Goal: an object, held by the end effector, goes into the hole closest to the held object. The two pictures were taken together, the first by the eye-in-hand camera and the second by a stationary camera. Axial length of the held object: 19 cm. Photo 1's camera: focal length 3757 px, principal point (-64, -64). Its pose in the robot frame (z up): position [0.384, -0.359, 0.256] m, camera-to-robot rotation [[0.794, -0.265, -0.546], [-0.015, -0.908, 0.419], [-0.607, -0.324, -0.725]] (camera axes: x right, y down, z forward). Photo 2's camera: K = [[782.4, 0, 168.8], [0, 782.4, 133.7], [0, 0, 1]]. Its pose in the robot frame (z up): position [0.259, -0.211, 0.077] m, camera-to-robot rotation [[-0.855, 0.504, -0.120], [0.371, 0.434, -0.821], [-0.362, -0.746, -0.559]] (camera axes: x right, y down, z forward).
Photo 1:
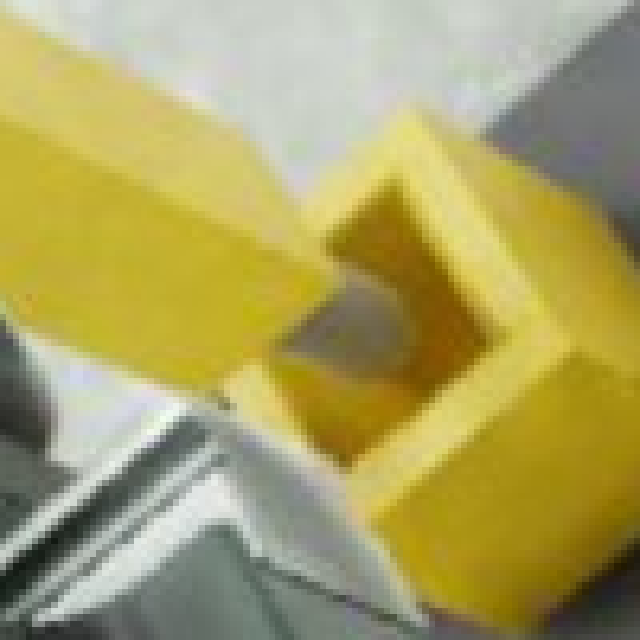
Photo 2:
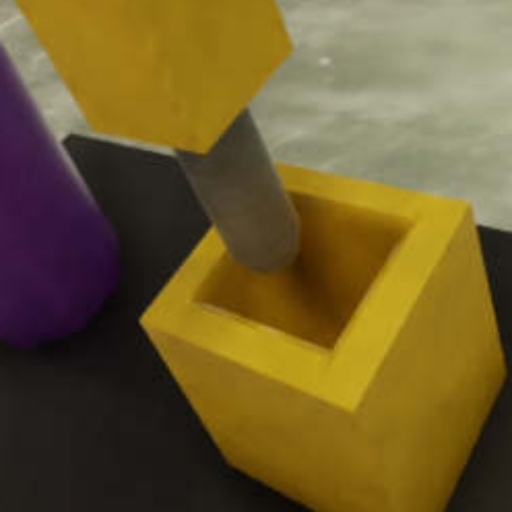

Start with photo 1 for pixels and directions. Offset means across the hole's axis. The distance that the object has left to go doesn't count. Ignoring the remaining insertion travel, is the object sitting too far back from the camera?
No.
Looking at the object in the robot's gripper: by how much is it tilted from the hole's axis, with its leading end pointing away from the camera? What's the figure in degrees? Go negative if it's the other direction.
2.3
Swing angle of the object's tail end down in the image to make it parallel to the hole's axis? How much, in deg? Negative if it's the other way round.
-0.3
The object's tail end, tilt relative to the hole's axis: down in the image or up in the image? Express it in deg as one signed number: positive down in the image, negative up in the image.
0.3
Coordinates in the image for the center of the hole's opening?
(366, 329)
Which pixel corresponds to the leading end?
(381, 341)
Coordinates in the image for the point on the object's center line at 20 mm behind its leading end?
(244, 278)
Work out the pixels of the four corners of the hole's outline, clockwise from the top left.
(239, 317), (395, 179), (499, 341), (336, 481)
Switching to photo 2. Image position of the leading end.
(272, 254)
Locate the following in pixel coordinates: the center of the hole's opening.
(299, 261)
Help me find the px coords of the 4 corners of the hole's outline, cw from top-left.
(275, 190), (410, 222), (331, 352), (193, 299)
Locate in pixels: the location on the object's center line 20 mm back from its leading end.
(200, 109)
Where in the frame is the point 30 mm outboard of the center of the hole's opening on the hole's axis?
(202, 23)
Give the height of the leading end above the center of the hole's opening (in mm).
1.2
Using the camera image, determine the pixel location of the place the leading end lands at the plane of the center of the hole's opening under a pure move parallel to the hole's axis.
(276, 262)
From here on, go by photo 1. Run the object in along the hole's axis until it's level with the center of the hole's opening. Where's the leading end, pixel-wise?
(389, 345)
